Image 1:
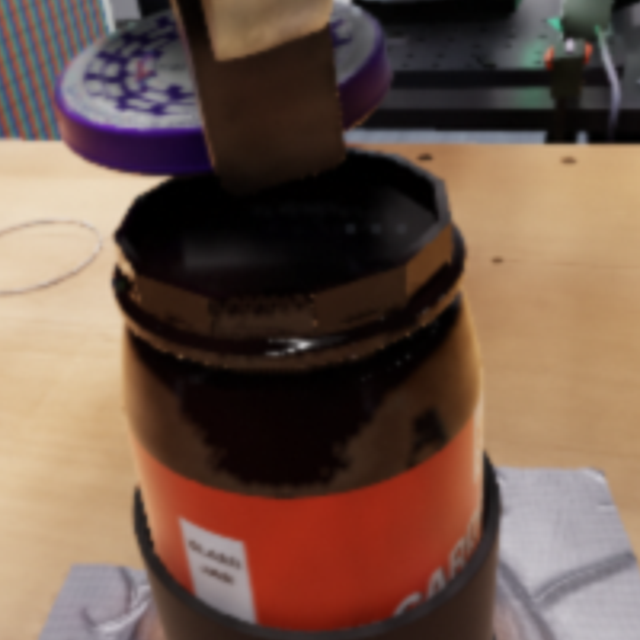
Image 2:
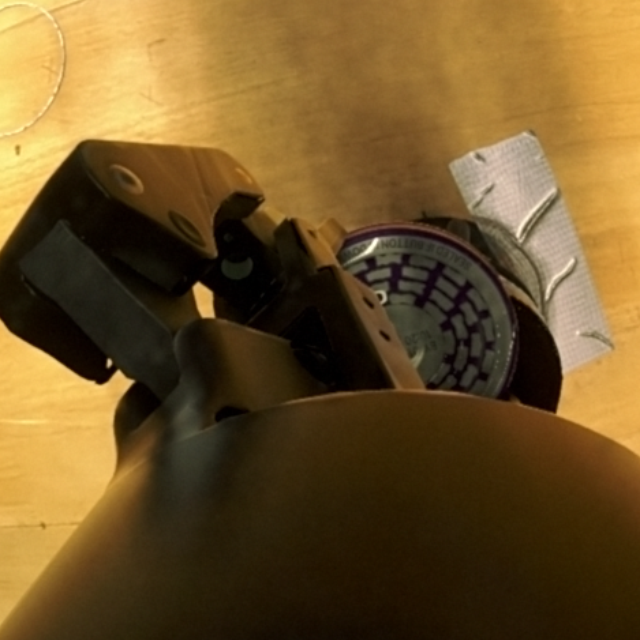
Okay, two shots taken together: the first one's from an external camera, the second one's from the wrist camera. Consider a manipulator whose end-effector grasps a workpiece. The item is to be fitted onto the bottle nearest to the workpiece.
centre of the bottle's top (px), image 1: (279, 207)
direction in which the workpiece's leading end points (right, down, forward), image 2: [-0.02, -0.15, 0.99]
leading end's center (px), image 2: (397, 340)
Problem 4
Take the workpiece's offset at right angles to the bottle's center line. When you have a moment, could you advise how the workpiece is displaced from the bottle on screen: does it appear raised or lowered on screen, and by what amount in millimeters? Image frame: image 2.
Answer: Raised, 19.1 mm
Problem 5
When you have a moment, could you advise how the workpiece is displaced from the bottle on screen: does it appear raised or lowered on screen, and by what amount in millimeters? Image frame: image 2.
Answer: Raised, 19.1 mm
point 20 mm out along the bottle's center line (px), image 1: (267, 101)
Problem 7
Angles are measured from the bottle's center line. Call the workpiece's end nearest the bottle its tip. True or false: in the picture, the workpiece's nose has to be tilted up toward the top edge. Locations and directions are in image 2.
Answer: False
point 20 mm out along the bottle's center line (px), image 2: (475, 410)
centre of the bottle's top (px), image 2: (468, 391)
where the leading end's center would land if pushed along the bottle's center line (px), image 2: (397, 331)
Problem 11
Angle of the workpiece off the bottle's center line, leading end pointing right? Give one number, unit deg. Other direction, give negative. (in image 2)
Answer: -2
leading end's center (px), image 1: (223, 93)
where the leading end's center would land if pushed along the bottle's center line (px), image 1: (231, 156)
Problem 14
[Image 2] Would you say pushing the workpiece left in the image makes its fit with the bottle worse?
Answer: Yes
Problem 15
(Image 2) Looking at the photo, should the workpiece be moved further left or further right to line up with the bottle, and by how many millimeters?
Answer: Further right, 21.8 mm
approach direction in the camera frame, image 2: [0.01, -0.05, 1.00]
